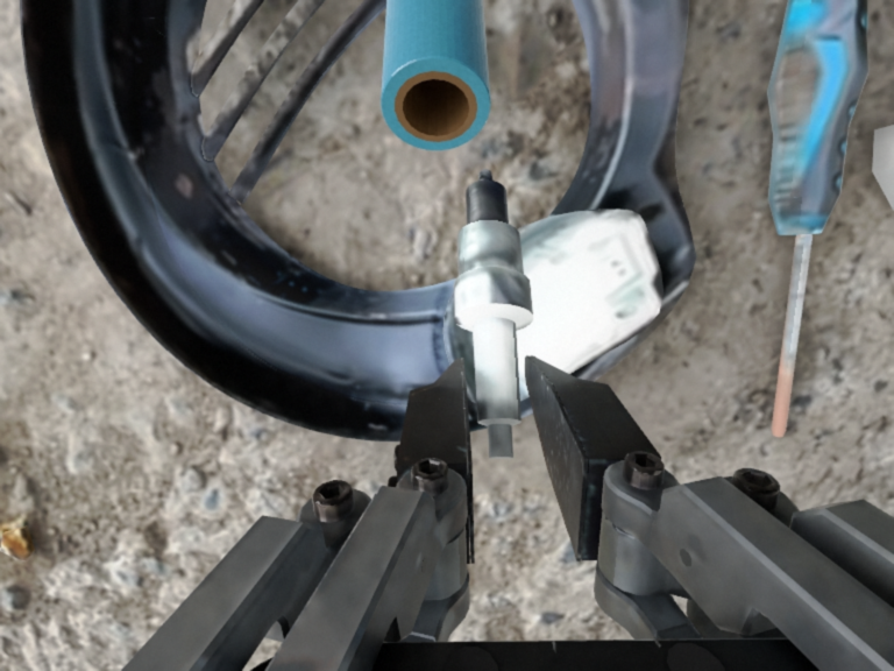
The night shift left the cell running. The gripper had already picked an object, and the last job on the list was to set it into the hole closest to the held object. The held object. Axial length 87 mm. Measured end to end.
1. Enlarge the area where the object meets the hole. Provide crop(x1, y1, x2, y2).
crop(300, 20, 740, 460)
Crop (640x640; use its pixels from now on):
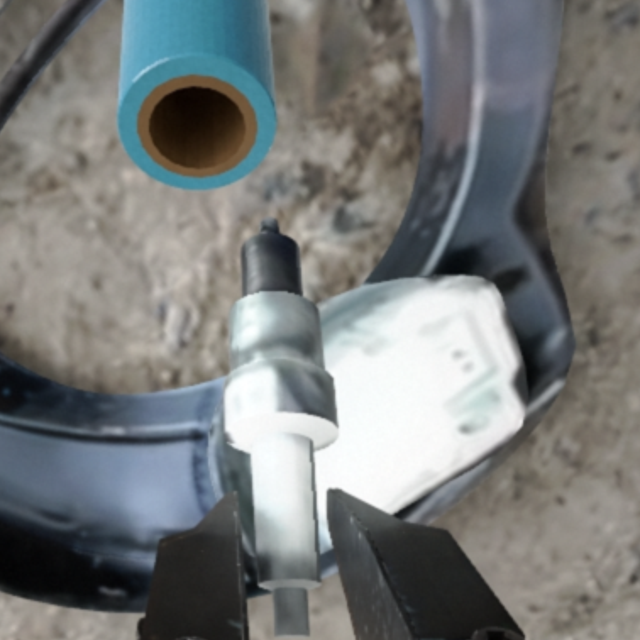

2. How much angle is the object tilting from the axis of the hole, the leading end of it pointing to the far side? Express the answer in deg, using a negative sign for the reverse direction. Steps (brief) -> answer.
If it were straight, the object would be seen about 47° from end-on
It's seen about 50° from end-on
Its tail end leans 50 - 47 = 3° to the far side, so its leading end points to the near side
Answer: -3
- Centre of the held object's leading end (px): (268, 223)
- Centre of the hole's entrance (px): (197, 130)
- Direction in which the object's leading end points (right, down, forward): [-0.02, -0.93, 0.36]
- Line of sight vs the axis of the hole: 40 degrees
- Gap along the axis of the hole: 30.0 mm
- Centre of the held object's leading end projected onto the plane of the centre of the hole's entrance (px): (262, 123)
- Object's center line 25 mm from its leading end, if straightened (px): (274, 320)
